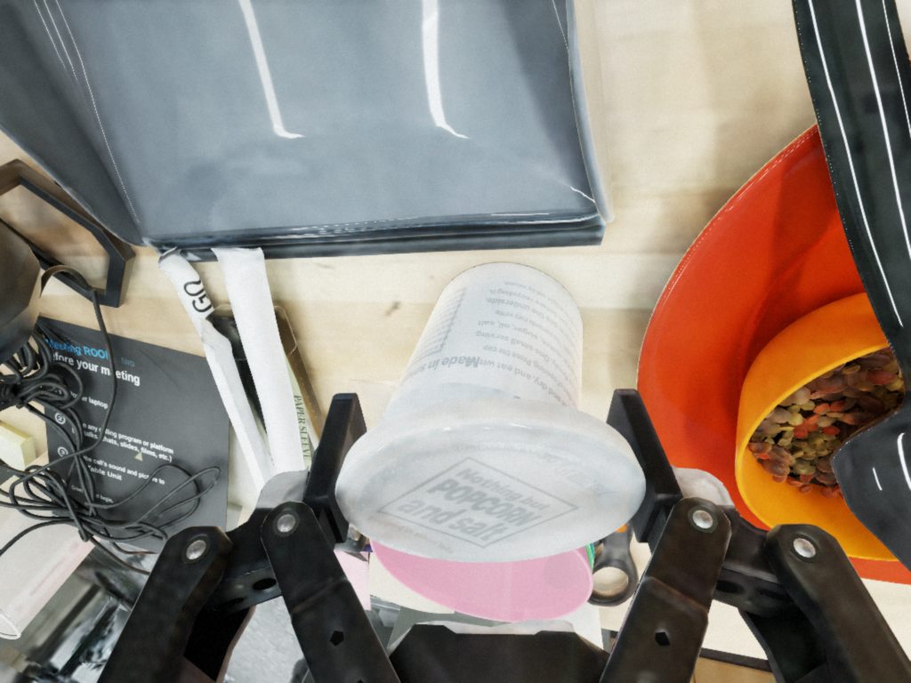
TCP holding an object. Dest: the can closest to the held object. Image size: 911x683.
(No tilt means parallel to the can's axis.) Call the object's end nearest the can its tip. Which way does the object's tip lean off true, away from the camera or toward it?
Toward
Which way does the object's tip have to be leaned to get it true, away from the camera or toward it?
Away
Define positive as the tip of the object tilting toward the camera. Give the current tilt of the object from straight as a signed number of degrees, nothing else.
9
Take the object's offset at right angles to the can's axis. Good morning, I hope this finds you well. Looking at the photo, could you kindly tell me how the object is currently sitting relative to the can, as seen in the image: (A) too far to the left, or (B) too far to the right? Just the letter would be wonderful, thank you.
B
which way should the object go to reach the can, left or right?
left
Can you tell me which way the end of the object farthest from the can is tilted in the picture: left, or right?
Right
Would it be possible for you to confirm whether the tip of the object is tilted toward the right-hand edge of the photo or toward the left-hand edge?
It is tilted toward the left-hand edge.
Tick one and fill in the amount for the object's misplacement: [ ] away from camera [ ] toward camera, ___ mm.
Toward camera, 32.4 mm
